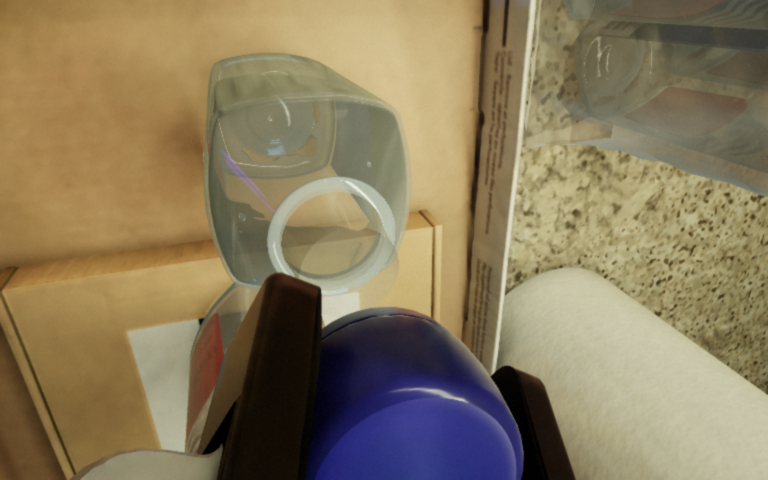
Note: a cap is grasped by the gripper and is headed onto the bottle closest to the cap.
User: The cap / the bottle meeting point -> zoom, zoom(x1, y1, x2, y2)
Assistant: zoom(190, 120, 550, 480)
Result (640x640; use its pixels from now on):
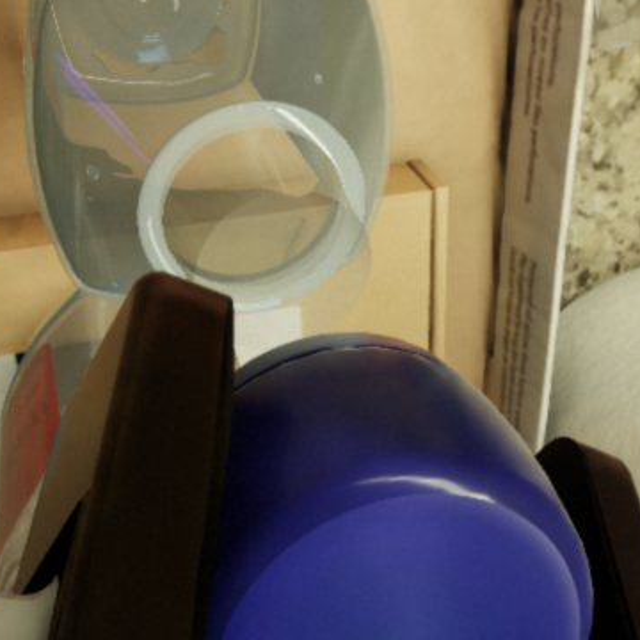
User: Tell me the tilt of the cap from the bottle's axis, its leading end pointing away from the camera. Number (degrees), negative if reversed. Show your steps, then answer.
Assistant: If it were straight, the cap would be seen about 46° from end-on
It's seen about 34° from end-on
Its rear end leans 46 - 34 = 12° closer to the camera, so its leading end points farther from the camera
Answer: 12
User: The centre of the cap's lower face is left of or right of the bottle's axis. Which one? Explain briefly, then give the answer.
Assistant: Leading end at (332, 484), bottle at (285, 274)
Gap along the axis ≈ 36.3 mm
Pushed straight on, it lands at (250, 285)
Its miss has a component of 36.9 px left
Scale that way ≈ 8.02 px/mm
Offset = 36.9 / 8.02 = 4.6 mm
Answer: Left
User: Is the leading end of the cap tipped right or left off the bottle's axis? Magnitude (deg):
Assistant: 0°
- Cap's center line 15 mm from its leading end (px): (376, 594)
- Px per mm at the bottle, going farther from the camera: 6.7
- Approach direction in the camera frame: [-0.30, -0.42, 0.86]
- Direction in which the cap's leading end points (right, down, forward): [-0.23, -0.25, 0.94]
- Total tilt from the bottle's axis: 12°
